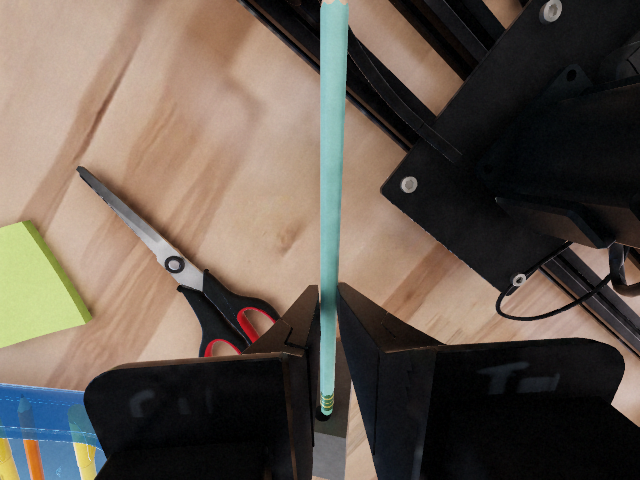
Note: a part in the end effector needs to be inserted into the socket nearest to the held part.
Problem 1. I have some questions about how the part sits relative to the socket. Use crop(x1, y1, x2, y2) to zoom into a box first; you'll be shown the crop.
crop(280, 330, 380, 430)
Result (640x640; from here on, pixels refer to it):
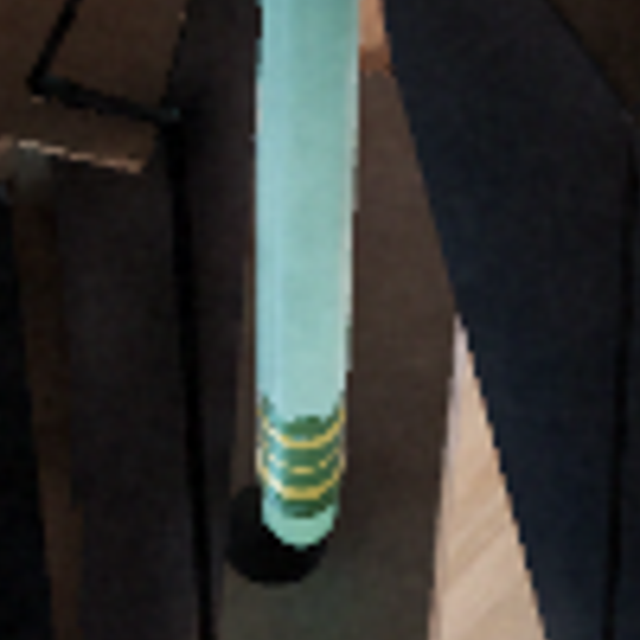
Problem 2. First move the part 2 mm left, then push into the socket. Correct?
Not yet. Swing the part's tail end 9° away from the camera, pivoting on its leading end. Then make that move, and push it straight in.
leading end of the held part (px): x=299, y=513
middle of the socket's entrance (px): x=274, y=531
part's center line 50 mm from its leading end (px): x=307, y=120
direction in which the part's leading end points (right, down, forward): [0.00, 0.90, 0.44]
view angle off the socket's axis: 37°
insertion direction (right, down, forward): [0.00, 0.95, 0.30]
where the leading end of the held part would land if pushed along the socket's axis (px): x=299, y=536
